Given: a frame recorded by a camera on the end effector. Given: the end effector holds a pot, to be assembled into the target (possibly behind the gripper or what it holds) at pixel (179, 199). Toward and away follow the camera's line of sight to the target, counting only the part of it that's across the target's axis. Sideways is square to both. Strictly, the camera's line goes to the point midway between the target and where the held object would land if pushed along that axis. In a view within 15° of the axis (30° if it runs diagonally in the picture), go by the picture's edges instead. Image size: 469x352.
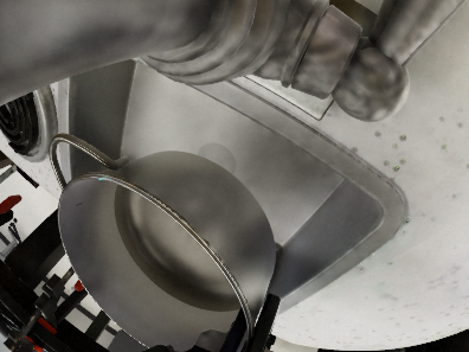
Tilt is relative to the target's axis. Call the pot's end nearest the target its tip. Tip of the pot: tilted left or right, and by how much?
Right by 9°
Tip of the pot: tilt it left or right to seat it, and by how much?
Left by 9°
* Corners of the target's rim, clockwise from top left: (72, 35), (394, 213), (262, 311), (72, 192)
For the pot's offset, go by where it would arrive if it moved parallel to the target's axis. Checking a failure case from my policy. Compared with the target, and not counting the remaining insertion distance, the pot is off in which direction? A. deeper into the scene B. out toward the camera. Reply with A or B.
A
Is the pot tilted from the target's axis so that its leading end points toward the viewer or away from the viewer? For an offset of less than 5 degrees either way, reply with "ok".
Away
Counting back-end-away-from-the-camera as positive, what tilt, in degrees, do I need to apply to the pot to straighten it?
7 degrees
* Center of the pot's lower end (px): (193, 232)
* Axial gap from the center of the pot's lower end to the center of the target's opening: 14 mm
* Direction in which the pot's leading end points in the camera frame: [0.42, -0.42, 0.80]
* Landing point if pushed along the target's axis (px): (202, 218)
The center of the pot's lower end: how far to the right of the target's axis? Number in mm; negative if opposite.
21
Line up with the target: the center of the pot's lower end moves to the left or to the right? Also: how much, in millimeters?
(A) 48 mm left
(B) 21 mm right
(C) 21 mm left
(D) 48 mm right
C
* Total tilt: 11 degrees
